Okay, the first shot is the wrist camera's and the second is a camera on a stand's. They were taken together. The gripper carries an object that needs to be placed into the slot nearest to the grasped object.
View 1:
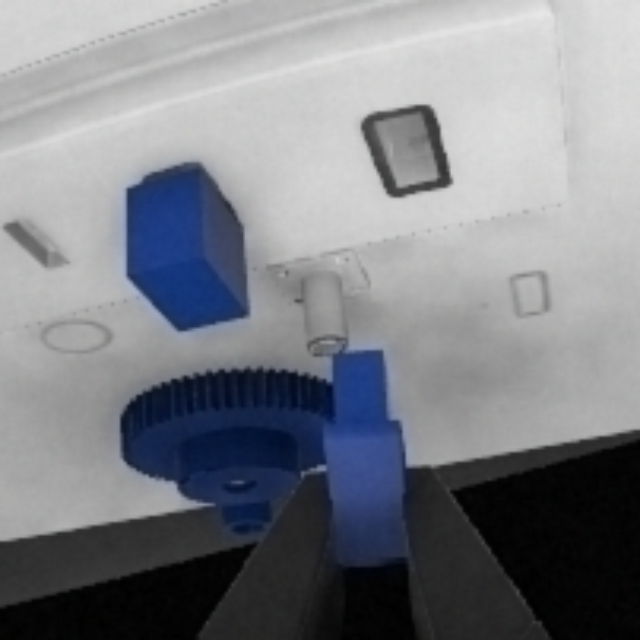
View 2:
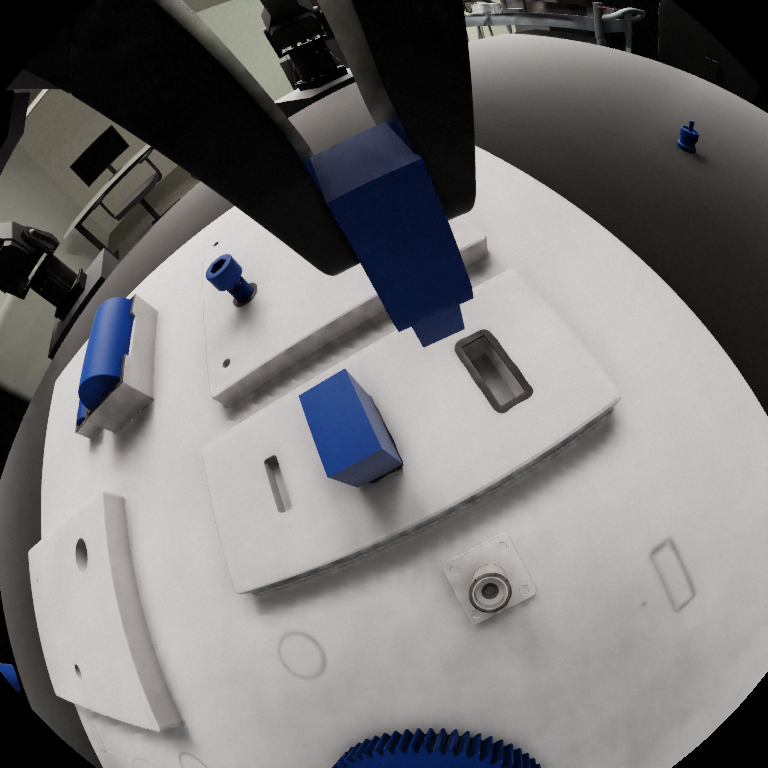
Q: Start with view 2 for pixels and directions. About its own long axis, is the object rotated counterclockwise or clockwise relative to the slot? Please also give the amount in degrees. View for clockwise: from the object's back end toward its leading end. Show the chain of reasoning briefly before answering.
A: Across its leading end, its midline runs from (401, 300) to (440, 282)
Matched to the slot, that would run from (402, 302) to (439, 280)
So it's rolled about 8° clockwise
So: Clockwise, 8°
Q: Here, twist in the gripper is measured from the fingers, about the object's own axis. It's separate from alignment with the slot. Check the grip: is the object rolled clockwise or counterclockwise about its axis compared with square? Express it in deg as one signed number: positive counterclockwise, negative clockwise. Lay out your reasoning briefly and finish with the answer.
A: Across its leading end, its midline runs from (401, 300) to (440, 282)
Square in the fingers, that would run from (401, 299) to (440, 282)
So it's rolled about 1° counterclockwise
So: 1
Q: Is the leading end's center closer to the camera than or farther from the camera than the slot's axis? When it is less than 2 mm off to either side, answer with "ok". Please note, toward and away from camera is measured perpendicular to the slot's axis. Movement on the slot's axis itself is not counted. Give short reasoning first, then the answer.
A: View 2: leading end at (421, 291), slot at (492, 368)
View 1: leading end at (362, 370), slot at (409, 153)
Let g be the gap along the axis, d the offset away from view 2's camera, and s the offset to the right in view 2
s ≈ -11.3 mm
In view 2 it looks 12.4 mm out along the axis: 0.45 g + 0.88 d + 0.13 s = 12.4
In view 1 it looks 28.2 mm out along the axis: 0.81 g - 0.56 d + 0.19 s = 28.2
Solving: g = 35.7 mm, d = -2.5 mm
So: Closer
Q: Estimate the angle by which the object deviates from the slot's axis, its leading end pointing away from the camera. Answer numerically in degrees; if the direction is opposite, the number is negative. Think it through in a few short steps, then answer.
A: If it were straight, the object would be seen about 42° from end-on
It's seen about 34° from end-on
Its back end leans 42 - 34 = 8° closer to the camera, so its leading end points farther from the camera
So: 8
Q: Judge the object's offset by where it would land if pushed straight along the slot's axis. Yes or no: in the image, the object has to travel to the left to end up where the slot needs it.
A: No
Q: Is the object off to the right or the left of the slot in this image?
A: The left
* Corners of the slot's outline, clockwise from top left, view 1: (372, 122), (422, 111), (441, 182), (397, 191)
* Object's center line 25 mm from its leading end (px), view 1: (374, 551)
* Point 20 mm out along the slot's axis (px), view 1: (428, 263)
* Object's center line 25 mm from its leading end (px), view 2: (364, 167)
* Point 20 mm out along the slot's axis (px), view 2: (491, 323)
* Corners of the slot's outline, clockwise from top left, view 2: (460, 347), (484, 334), (526, 391), (500, 406)
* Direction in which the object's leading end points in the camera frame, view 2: [0.31, 0.27, 0.91]
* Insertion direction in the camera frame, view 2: [0.30, 0.40, 0.87]
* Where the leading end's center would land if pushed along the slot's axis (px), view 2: (449, 383)
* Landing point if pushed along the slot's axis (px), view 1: (335, 161)
